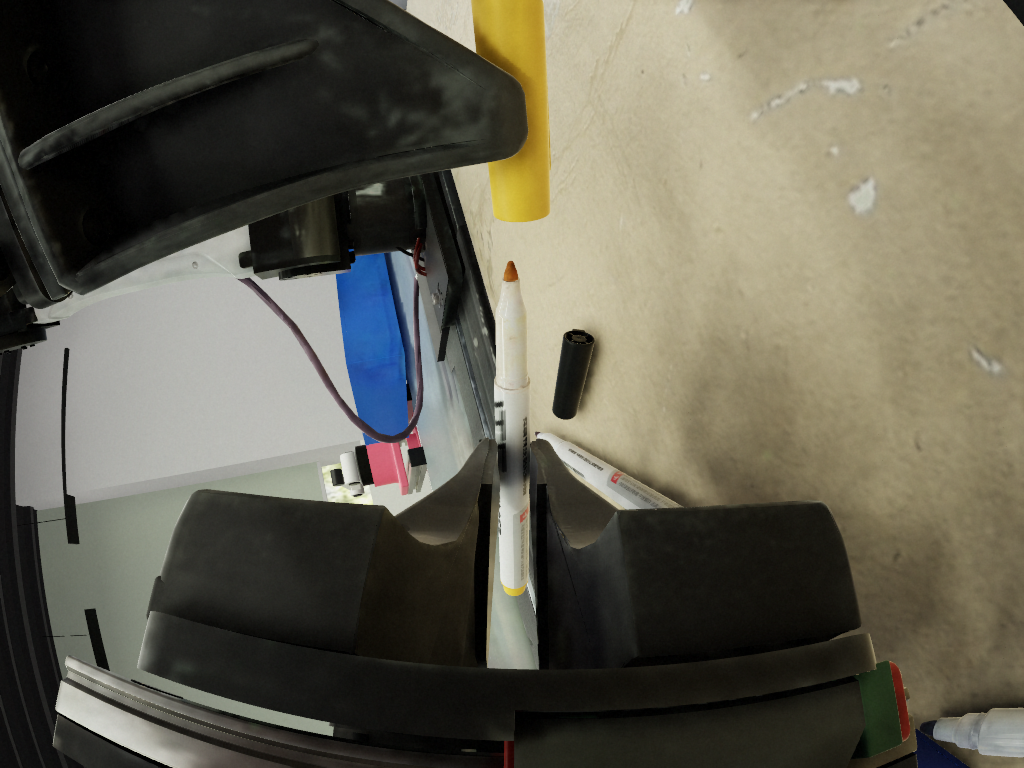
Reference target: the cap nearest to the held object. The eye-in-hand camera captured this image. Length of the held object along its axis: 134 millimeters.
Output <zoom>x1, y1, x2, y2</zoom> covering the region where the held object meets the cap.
<zoom>370, 130, 680, 440</zoom>
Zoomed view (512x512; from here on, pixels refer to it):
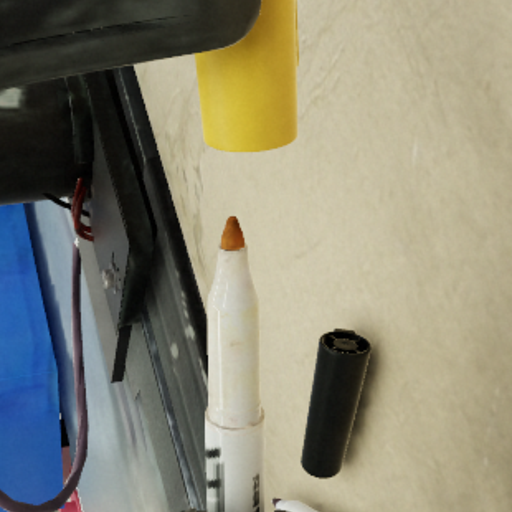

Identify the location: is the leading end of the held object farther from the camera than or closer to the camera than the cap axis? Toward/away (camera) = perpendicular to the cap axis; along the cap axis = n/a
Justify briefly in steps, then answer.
Leading end at (232, 216), cap at (250, 136)
Gap along the axis ≈ 17.9 mm
Pushed straight in, it lands at (222, 97)
Its miss has a component of 40.8 px farther from the camera
Scale that way ≈ 2.34 px/mm
Offset = 40.8 / 2.34 = 17.4 mm
Answer: Farther

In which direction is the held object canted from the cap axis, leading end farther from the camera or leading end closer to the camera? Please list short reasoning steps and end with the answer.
Leading end at (232, 216)
50 mm back along its center line: (235, 491)
If it were straight, that would be at (253, 474)
The difference has a component of 17.0 px closer to the camera
At about 3.86 px/mm, that's 17.0 / 3.86 = 4.4 mm
Its back end leans asin(4.4 / 50) = 5° that way, so its leading end points farther from the camera
Answer: Farther

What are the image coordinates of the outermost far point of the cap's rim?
(249, 124)

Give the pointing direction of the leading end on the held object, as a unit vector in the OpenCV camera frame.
[-0.01, -0.83, -0.55]
